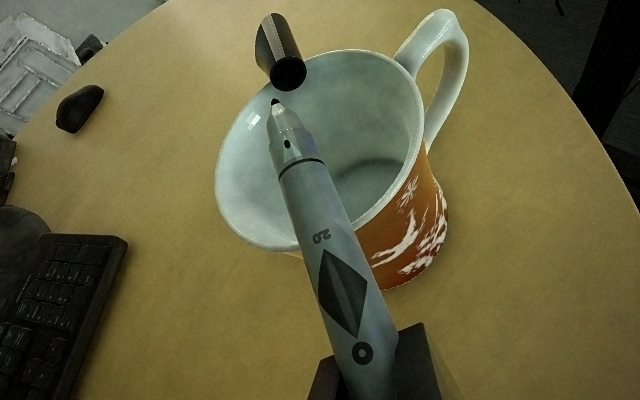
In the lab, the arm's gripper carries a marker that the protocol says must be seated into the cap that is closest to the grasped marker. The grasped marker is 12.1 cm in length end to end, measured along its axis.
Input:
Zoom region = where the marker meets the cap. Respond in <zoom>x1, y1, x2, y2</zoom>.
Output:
<zoom>150, 0, 330, 180</zoom>
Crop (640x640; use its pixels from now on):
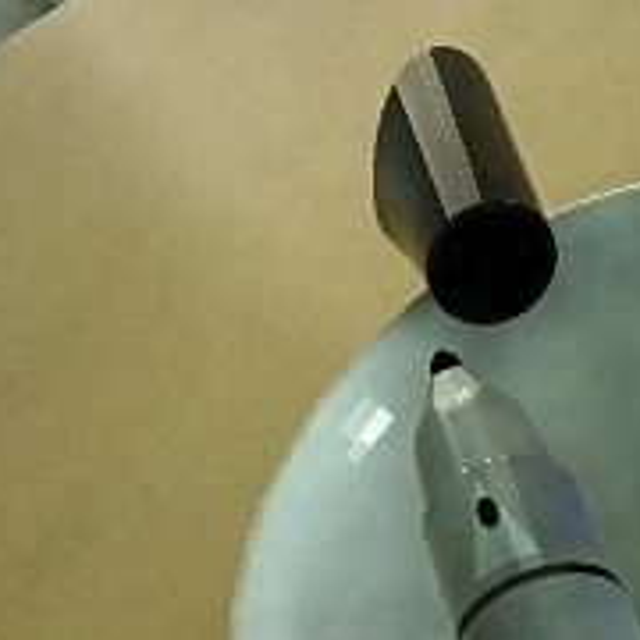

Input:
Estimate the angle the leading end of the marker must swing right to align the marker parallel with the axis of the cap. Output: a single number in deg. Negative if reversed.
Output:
1

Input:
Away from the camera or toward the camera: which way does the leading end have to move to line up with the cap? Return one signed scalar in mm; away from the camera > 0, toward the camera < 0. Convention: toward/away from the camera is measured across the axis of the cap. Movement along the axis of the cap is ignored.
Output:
7.6

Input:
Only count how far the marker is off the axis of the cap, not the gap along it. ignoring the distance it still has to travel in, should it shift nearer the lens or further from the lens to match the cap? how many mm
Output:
further from the lens, 7.6 mm

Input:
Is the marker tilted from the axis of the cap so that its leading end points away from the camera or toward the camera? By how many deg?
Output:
Toward, 4°

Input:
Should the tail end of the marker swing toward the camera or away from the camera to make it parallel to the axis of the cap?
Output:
Toward

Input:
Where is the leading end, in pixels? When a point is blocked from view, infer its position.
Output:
(437, 346)

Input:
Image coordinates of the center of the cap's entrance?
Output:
(493, 265)

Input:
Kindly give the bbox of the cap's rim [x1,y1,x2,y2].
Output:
[435, 209, 548, 318]

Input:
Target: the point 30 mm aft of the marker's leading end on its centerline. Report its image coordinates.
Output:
(520, 565)

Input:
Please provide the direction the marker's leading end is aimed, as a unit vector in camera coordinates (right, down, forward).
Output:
[-0.32, -0.82, 0.48]

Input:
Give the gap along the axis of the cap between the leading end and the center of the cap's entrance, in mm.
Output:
20.3 mm

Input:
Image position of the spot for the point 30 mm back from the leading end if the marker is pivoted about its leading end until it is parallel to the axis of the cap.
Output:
(510, 554)

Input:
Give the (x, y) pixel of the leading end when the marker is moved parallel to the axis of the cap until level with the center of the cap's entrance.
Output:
(399, 237)

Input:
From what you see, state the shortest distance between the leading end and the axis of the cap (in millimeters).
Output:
11.7 mm
